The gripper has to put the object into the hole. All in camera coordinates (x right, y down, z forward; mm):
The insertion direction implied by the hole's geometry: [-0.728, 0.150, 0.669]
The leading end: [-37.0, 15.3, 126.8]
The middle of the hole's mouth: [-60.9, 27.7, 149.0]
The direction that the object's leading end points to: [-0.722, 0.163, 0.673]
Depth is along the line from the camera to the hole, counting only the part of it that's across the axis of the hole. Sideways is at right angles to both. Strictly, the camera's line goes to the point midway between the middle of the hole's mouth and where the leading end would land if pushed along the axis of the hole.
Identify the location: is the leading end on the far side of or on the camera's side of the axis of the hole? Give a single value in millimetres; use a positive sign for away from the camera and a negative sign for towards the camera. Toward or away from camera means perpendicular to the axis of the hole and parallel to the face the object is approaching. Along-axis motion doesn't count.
-0.4
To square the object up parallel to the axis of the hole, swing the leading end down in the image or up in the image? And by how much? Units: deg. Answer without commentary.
Up, 1°
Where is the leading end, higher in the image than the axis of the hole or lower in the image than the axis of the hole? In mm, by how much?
Higher, 7.4 mm
